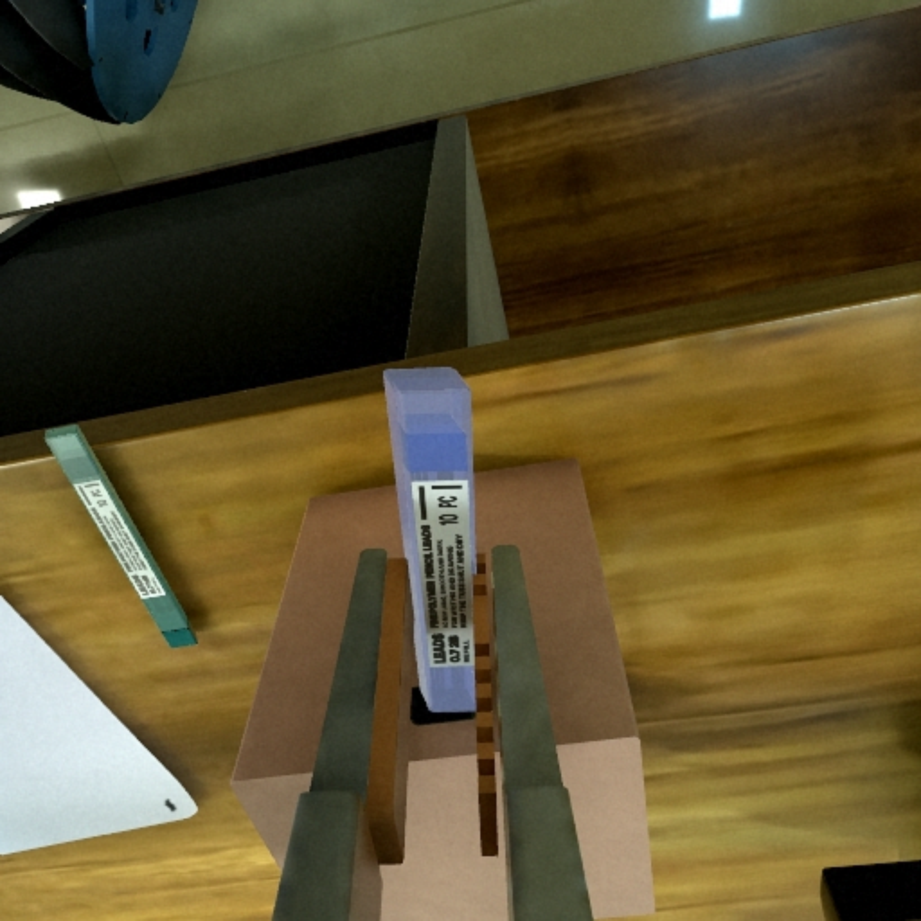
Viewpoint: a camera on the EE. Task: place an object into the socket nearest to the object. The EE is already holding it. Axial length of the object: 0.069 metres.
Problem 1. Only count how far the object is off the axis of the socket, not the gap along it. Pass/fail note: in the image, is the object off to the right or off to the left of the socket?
Off to the right

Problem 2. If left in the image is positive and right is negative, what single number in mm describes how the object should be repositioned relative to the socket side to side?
+2.1 mm

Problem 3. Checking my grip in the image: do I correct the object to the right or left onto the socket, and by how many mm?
Left, 2.1 mm

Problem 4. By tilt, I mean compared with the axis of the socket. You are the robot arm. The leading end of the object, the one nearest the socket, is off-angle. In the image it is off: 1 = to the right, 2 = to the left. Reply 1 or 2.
2

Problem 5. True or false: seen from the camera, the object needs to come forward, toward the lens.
False

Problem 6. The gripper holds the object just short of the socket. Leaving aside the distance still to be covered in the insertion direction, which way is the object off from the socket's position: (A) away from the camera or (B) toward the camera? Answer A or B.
B

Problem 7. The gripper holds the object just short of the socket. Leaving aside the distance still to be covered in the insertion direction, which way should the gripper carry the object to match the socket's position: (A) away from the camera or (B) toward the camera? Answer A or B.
A

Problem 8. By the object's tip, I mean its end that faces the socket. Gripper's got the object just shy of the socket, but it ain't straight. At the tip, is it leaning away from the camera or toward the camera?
Away

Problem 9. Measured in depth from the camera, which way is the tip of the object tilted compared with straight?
Away from the camera
